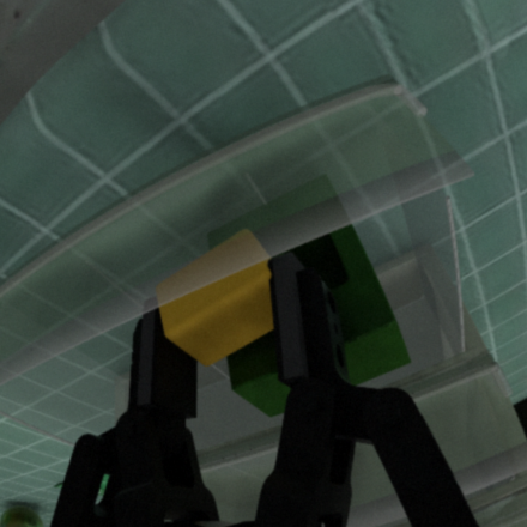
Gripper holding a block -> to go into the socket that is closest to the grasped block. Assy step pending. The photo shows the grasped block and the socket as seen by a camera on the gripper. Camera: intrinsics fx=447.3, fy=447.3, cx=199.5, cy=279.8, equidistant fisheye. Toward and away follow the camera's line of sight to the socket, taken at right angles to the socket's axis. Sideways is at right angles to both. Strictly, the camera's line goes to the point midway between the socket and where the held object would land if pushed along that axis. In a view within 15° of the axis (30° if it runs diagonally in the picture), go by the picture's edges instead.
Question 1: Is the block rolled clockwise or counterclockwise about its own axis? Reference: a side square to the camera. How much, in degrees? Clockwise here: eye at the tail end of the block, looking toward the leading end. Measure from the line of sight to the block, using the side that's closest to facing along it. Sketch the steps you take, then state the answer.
Across its leading end, its midline runs from (199, 343) to (290, 289)
Square to the camera, that would run from (205, 355) to (281, 279)
So it's rolled about 19° clockwise
Final answer: 19 degrees clockwise

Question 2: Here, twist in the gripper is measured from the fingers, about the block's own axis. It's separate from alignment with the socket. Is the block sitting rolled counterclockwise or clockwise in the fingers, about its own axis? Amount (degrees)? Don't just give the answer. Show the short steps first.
Across its leading end, its midline runs from (199, 343) to (290, 289)
Square in the fingers, that would run from (198, 329) to (293, 303)
So it's rolled about 19° counterclockwise
Final answer: 19 degrees counterclockwise

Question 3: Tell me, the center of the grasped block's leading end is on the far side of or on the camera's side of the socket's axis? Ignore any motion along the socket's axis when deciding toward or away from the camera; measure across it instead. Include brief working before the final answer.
Leading end at (243, 317), socket at (290, 277)
Gap along the axis ≈ 4.4 mm
Pushed straight in, it lands at (249, 323)
Its miss has a component of 9.1 px towards the camera
Scale that way ≈ 2.26 px/mm
Offset = 9.1 / 2.26 = 4.0 mm
Final answer: Camera's side

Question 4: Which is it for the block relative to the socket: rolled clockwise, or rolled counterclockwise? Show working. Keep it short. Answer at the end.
Across its leading end, its midline runs from (199, 343) to (290, 289)
Matched to the socket, that would run from (198, 337) to (292, 295)
So it's rolled about 8° counterclockwise
Final answer: Counterclockwise
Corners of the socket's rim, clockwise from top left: (238, 274), (329, 231), (350, 281), (249, 325)
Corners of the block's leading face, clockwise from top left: (193, 319), (278, 267), (302, 314), (206, 369)
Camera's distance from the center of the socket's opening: 15.4 cm
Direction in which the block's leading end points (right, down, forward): [0.54, 0.53, 0.66]
